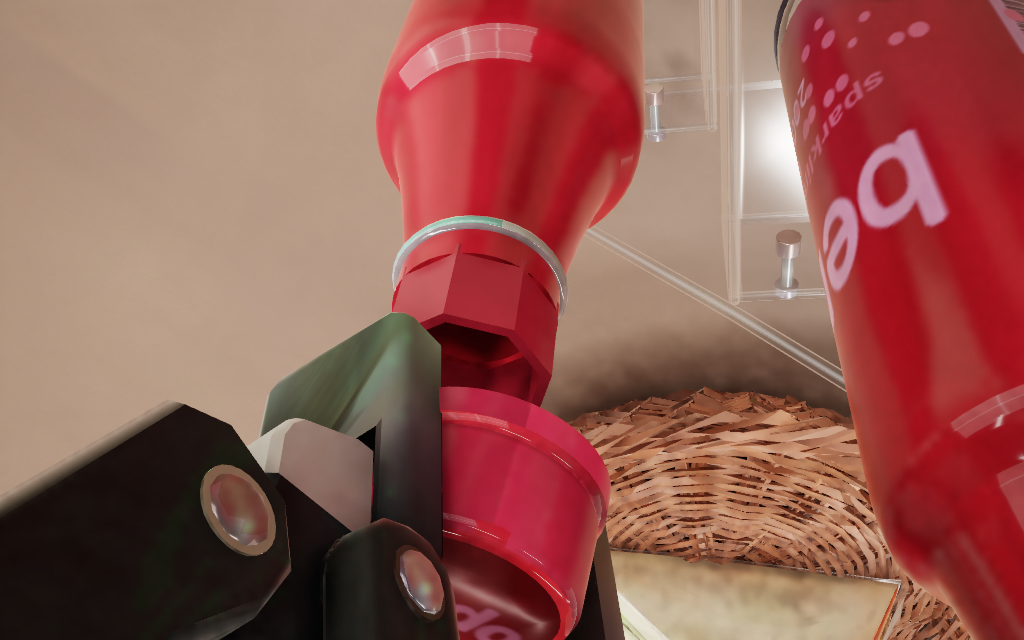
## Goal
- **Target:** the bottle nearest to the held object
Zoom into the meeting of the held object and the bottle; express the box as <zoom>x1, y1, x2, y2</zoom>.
<zoom>310, 210, 740, 640</zoom>
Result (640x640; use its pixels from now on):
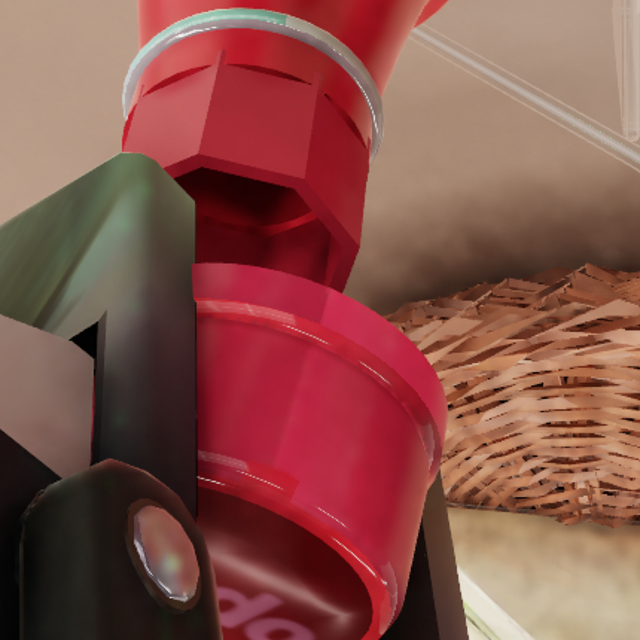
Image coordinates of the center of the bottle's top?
x=226, y=253
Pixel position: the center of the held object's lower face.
x=268, y=384
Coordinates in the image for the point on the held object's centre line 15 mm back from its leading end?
x=215, y=548
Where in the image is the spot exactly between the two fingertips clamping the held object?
x=205, y=347
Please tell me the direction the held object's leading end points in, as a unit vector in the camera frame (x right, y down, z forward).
[0.25, -0.70, 0.68]
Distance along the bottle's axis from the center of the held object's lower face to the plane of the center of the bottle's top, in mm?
16.4 mm
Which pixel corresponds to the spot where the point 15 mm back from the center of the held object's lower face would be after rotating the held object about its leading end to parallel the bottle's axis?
x=244, y=547
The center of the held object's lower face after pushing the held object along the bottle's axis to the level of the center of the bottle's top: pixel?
x=290, y=239
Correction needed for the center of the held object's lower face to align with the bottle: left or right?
left
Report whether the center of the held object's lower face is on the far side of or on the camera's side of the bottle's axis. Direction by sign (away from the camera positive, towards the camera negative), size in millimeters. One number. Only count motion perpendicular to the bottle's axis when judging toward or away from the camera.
-3.3
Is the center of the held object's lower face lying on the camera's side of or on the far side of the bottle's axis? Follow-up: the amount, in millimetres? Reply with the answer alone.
camera's side, 3.3 mm
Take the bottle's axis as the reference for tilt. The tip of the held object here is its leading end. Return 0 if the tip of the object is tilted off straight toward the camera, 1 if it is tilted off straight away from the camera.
0
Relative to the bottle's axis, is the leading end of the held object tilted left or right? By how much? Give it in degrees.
right, 8 deg
